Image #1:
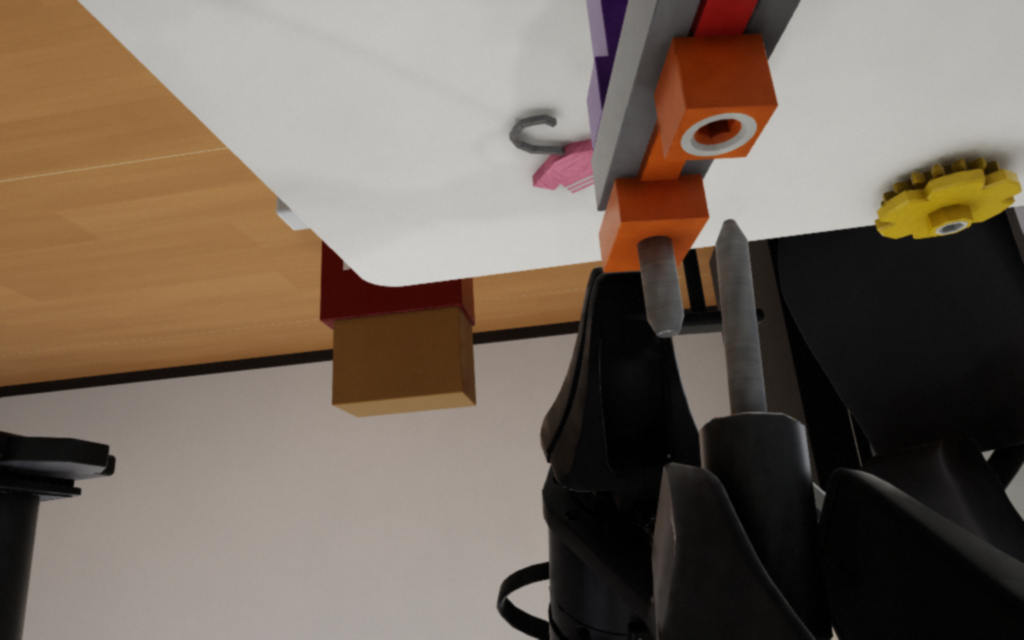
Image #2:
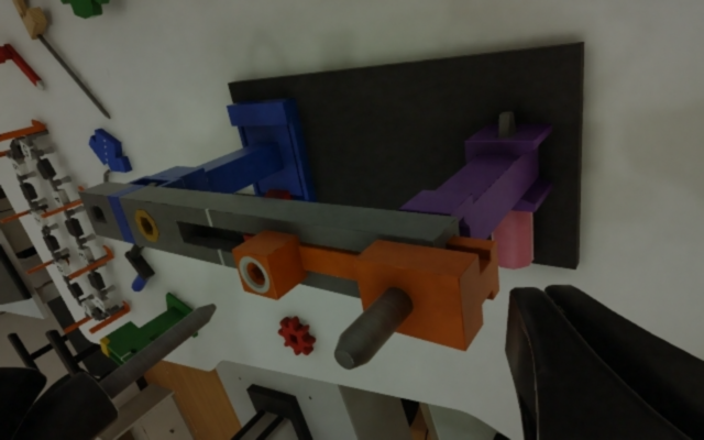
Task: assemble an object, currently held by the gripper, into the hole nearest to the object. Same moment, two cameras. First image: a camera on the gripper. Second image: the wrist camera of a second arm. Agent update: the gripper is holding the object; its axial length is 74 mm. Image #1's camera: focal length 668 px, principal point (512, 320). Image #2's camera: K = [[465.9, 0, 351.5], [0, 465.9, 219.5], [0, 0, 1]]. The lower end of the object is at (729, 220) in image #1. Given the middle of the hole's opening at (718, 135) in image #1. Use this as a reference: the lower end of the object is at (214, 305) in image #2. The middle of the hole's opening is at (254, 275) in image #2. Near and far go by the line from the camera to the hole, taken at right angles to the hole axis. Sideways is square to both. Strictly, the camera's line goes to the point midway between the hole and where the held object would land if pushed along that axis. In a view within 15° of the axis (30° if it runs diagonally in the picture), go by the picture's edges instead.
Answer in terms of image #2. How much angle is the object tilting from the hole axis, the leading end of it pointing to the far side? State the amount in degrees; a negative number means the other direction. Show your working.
If it were straight, the object would be seen about 63° from end-on
It's seen about 69° from end-on
Its rear end leans 69 - 63 = 6° to the far side, so its leading end points to the near side
So: -6

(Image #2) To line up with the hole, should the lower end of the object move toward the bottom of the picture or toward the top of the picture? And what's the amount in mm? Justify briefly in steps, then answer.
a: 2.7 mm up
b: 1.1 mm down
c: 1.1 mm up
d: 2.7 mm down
Leading end at (214, 305), hole at (254, 275)
Gap along the axis ≈ 19.0 mm
Pushed straight in, it lands at (255, 277)
Its miss has a component of 3.1 px toward the bottom of the picture
Scale that way ≈ 2.77 px/mm
Offset = 3.1 / 2.77 = 1.1 mm
So: c

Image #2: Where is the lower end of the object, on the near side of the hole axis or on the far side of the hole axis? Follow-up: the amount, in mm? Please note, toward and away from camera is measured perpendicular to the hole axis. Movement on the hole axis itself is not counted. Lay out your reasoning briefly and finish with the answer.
Image #2: leading end at (214, 305), hole at (254, 275)
Image #1: leading end at (729, 220), hole at (718, 135)
Let g be the gap along the axis, d the offset away from image #2's camera, and s the offset downward in image #2
s ≈ 1.1 mm
In image #2 it looks 16.0 mm out along the axis: 0.85 g + 0.53 d = 16.0
In image #1 it looks 16.3 mm out along the axis: 0.85 g - 0.52 d + 0.08 s = 16.3
Solving: g = 18.9 mm, d = -0.2 mm
So: 0.2 mm to the near side

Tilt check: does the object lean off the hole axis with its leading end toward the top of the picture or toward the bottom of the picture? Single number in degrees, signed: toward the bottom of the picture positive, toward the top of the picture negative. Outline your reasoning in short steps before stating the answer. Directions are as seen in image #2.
Leading end at (214, 305)
50 mm back along its center line: (66, 421)
If it were straight, that would be at (61, 411)
The difference has a component of 11.5 px toward the bottom of the picture
At about 3.87 px/mm, that's 11.5 / 3.87 = 3.0 mm
Its rear end leans asin(3.0 / 50) = 3° that way, so its leading end points toward the top of the picture
So: -3
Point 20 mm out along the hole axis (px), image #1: (735, 223)
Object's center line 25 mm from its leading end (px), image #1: (741, 341)
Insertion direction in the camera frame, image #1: [-0.07, -0.94, 0.32]
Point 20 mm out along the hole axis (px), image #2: (210, 304)
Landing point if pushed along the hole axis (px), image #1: (712, 137)

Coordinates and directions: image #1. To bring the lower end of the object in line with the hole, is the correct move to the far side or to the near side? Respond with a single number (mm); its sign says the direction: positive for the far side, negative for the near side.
-0.3

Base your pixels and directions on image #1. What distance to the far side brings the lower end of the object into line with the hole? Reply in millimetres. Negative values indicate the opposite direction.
-0.3
